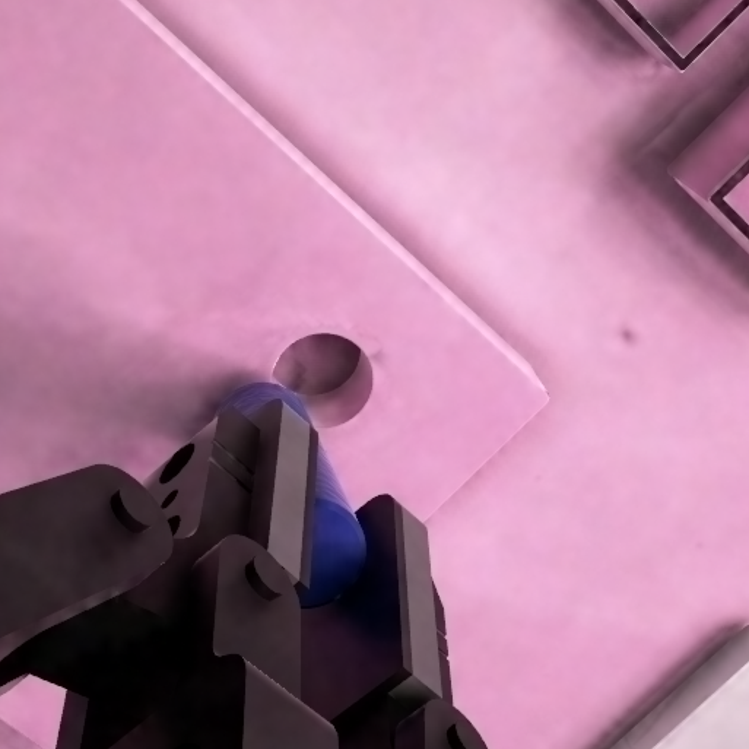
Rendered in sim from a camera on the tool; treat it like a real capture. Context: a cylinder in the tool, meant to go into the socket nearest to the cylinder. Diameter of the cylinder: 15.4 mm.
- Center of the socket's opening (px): (322, 381)
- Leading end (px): (260, 427)
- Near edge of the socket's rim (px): (312, 335)
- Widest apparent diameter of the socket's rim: 101 px
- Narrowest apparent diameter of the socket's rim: 92 px
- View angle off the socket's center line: 22.3 degrees
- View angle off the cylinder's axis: 21.1 degrees
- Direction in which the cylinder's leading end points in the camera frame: [-0.14, -0.26, 0.96]
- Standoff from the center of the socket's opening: 4.1 mm
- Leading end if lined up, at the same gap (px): (324, 391)
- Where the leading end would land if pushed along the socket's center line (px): (258, 417)
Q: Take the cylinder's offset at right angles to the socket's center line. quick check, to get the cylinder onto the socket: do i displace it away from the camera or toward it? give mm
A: toward the camera, 3.5 mm
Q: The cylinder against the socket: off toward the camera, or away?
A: away
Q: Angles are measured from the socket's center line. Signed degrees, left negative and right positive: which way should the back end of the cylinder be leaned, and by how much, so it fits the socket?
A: -4.0°
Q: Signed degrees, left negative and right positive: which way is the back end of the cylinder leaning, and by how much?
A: +4.0°
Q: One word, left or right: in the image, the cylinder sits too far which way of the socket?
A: left
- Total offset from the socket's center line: 11.7 mm
